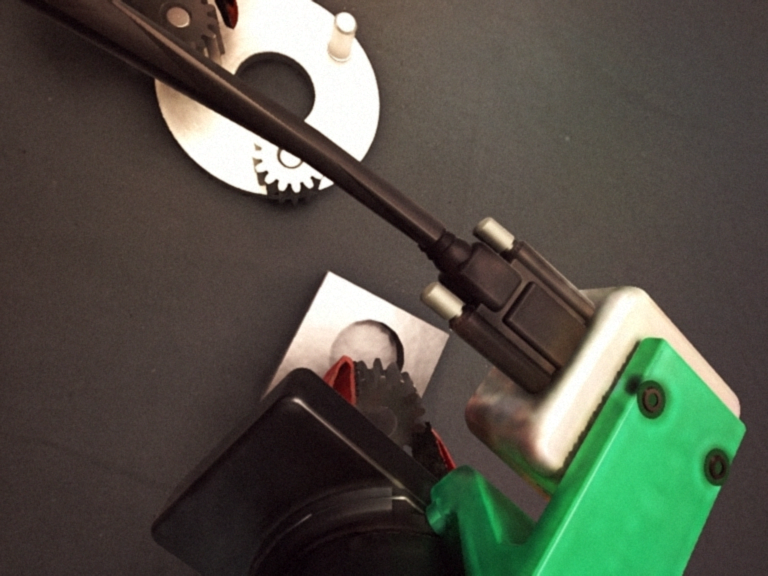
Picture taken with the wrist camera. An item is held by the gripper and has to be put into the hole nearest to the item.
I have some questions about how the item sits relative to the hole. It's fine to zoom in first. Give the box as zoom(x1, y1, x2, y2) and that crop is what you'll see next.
zoom(220, 300, 440, 520)
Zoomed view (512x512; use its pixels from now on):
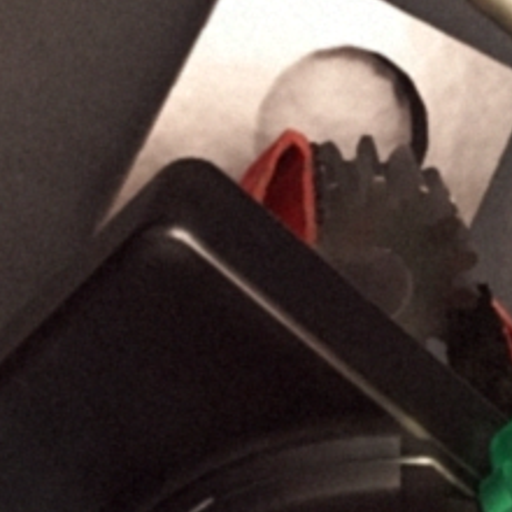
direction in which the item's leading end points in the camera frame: [-0.10, -0.13, 0.99]

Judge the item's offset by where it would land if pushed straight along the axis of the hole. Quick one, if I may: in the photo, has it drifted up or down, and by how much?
Down, 15.5 mm
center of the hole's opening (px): [343, 135]
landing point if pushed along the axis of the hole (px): [326, 197]
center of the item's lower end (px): [359, 229]
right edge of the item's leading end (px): [456, 229]
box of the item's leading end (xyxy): [260, 135, 455, 321]

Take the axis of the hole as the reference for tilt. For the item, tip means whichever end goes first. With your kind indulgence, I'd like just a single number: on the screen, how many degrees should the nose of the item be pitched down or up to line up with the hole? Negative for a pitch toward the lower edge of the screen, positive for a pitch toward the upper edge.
-11°

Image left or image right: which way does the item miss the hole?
Image left

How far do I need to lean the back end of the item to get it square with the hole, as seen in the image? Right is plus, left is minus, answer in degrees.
9°

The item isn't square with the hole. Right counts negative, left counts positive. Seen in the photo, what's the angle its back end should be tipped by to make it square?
-9°
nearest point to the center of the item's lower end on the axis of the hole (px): [379, 155]
